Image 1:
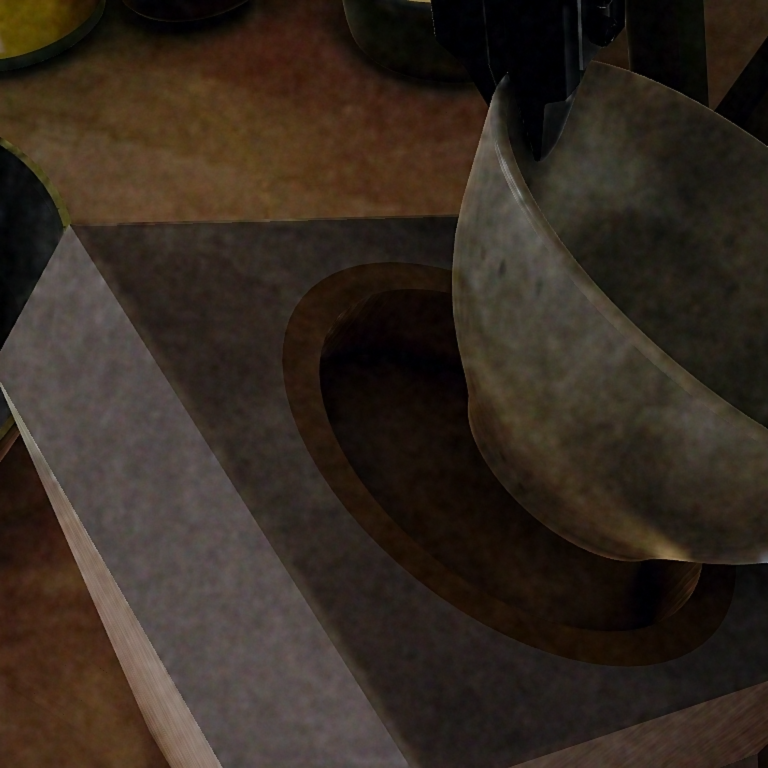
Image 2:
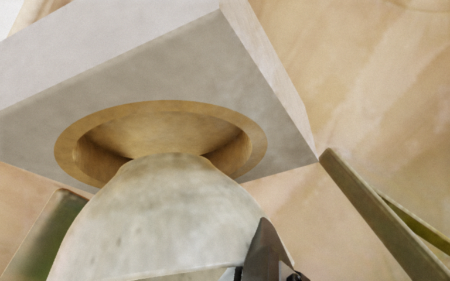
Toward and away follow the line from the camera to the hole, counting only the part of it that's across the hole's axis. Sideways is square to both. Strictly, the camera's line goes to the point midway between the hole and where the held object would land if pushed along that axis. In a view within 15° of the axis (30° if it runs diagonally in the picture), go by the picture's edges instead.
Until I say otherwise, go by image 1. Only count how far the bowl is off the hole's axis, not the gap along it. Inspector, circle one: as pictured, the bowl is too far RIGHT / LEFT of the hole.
Right
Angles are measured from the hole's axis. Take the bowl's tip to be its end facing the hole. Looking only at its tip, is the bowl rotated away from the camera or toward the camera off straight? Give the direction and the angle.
Toward the camera, 3.4°
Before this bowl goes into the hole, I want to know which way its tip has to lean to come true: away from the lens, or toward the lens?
Away from the lens
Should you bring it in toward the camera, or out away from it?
In toward the camera
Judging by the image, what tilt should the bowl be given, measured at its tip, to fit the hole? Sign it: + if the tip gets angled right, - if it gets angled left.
1.5°
